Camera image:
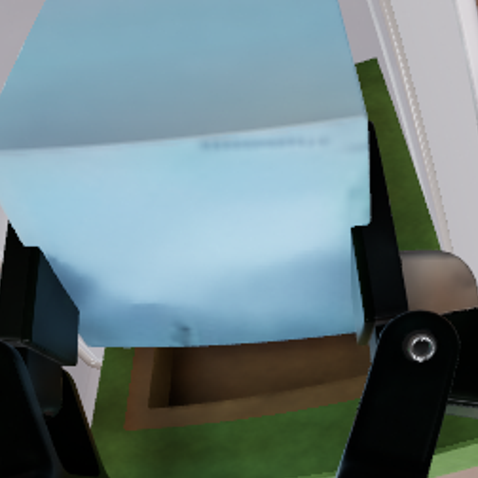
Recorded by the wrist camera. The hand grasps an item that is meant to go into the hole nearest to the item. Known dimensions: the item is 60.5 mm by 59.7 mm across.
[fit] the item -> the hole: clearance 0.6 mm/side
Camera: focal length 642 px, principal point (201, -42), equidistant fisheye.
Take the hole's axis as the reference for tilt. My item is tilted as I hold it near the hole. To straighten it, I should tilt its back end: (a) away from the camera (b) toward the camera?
a

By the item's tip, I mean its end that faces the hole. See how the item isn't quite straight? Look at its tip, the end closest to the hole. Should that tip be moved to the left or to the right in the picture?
Right

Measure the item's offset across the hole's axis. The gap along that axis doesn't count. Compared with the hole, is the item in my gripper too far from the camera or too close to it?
It's too close to the camera.

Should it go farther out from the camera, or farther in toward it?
Farther out from the camera, 4 mm.

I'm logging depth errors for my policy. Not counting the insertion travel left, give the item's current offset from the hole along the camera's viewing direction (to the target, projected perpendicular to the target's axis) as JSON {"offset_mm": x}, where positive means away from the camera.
{"offset_mm": -4}
